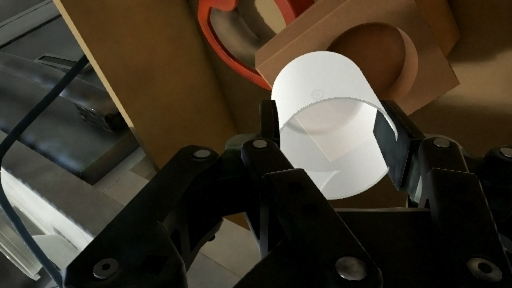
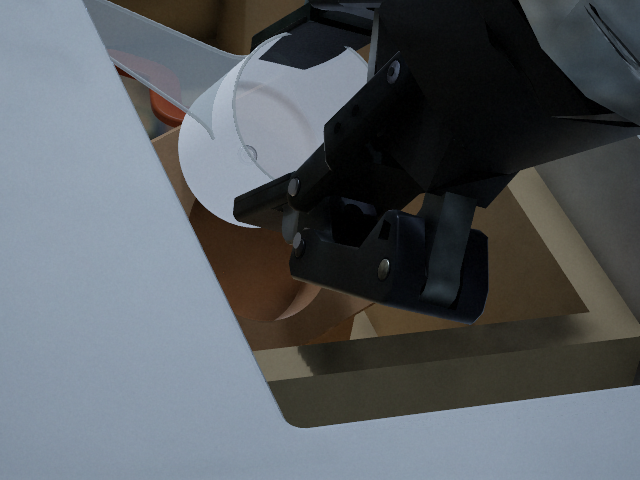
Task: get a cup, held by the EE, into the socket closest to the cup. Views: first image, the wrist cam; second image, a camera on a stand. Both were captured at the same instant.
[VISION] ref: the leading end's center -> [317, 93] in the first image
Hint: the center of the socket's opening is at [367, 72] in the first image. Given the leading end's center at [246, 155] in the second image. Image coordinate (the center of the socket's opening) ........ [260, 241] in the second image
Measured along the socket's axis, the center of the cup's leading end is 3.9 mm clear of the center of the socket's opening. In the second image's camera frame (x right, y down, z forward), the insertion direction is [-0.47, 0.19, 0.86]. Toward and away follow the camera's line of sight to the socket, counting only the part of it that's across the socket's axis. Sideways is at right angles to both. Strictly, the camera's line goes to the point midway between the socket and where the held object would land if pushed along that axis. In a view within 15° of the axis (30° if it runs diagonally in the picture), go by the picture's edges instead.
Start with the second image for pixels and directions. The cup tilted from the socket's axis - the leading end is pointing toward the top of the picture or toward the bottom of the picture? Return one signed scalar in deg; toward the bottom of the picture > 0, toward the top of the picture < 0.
3
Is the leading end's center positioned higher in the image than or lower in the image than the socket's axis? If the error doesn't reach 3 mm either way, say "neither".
higher
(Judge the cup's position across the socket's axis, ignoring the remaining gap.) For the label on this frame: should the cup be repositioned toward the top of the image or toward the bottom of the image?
Bottom
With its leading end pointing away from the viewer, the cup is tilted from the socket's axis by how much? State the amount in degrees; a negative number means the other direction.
3
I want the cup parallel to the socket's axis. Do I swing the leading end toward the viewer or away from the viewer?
toward
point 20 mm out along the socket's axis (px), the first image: [379, 88]
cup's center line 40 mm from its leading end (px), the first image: [331, 140]
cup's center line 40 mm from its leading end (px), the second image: [299, 120]
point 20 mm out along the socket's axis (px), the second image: [291, 228]
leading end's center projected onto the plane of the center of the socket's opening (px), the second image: [240, 158]
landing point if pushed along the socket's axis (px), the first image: [316, 90]
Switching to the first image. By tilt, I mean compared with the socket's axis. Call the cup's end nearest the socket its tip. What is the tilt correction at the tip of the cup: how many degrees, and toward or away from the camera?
3° away from the camera
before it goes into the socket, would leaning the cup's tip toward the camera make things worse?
yes
